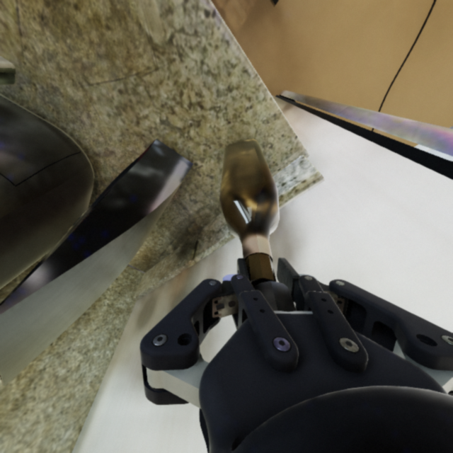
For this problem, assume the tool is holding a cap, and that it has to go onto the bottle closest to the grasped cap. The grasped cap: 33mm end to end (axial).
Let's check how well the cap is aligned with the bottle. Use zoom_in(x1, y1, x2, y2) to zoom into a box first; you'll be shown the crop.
zoom_in(210, 240, 310, 340)
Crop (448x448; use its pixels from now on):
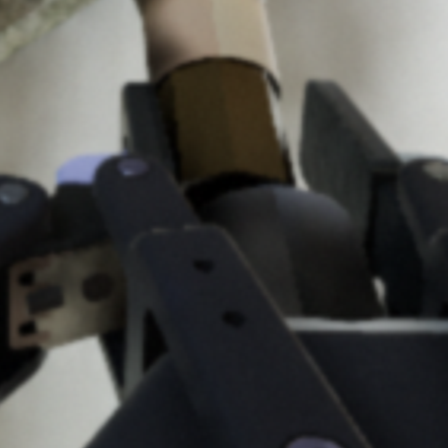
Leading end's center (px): x=263, y=238
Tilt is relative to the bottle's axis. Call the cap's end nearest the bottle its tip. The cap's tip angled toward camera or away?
away
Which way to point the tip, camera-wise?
Toward the camera.
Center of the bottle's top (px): x=230, y=210
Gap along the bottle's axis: 8.1 mm
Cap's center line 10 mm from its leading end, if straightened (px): x=273, y=296
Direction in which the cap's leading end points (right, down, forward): [0.01, -0.57, 0.82]
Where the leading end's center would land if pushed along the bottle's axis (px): x=255, y=196
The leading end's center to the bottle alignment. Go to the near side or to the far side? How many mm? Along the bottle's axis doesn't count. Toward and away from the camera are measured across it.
Far side, 3.7 mm
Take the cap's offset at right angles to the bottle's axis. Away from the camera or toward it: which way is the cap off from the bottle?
toward
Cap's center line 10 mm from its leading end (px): x=274, y=293
